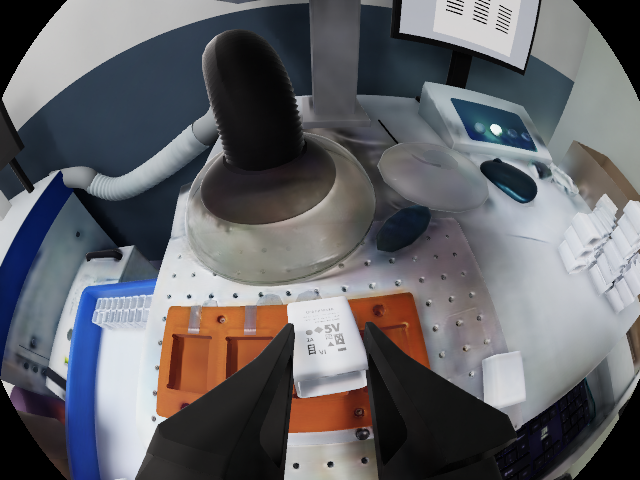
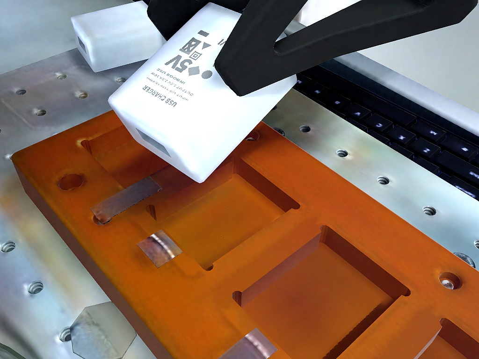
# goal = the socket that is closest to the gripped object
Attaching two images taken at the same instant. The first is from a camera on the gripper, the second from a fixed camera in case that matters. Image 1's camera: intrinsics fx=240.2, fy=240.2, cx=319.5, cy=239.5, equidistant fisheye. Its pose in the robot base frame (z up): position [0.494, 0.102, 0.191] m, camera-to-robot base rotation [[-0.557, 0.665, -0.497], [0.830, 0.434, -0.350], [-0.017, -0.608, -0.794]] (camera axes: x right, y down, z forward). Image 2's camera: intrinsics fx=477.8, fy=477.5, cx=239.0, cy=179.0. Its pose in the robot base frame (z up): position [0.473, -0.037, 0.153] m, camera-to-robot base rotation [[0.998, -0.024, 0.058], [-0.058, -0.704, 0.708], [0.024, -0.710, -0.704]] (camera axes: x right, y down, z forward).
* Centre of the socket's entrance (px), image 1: (317, 365)
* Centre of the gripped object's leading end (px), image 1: (324, 355)
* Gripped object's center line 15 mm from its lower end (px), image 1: (324, 341)
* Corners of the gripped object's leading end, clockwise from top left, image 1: (291, 327), (344, 319), (365, 386), (299, 398)
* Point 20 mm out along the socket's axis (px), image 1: (317, 361)
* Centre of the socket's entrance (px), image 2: (223, 207)
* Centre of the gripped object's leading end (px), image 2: (214, 114)
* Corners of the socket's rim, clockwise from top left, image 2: (143, 208), (236, 154), (302, 205), (206, 273)
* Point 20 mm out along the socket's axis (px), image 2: (223, 169)
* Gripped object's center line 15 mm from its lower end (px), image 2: (200, 82)
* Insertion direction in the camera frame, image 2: [-0.02, 0.71, 0.70]
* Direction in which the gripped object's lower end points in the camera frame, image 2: [0.24, 0.53, 0.81]
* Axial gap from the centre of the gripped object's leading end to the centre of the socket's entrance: 41.1 mm
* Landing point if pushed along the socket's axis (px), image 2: (216, 199)
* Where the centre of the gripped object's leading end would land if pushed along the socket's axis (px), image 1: (324, 365)
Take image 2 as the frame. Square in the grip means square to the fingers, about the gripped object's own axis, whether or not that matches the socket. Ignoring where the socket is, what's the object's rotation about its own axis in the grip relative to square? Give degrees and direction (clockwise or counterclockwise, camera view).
10° counterclockwise
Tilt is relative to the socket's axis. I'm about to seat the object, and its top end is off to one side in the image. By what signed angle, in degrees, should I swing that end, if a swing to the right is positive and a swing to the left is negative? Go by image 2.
16°
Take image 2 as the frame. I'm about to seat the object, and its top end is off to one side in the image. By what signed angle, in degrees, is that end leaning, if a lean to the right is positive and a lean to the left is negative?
-16°
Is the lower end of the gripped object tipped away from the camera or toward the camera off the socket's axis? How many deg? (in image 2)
12 deg away
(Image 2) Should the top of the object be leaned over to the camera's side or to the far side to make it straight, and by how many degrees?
To the far side, 12 degrees.
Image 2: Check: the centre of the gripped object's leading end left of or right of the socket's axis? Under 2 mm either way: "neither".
Left
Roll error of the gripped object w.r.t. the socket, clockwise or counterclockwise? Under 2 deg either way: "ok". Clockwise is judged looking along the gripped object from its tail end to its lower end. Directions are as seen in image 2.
Counterclockwise
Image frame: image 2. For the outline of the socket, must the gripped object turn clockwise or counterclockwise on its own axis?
Clockwise
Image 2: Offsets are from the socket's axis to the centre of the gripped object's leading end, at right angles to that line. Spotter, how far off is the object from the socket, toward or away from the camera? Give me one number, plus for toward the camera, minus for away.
-4.0 mm
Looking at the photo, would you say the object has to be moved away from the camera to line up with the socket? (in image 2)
No
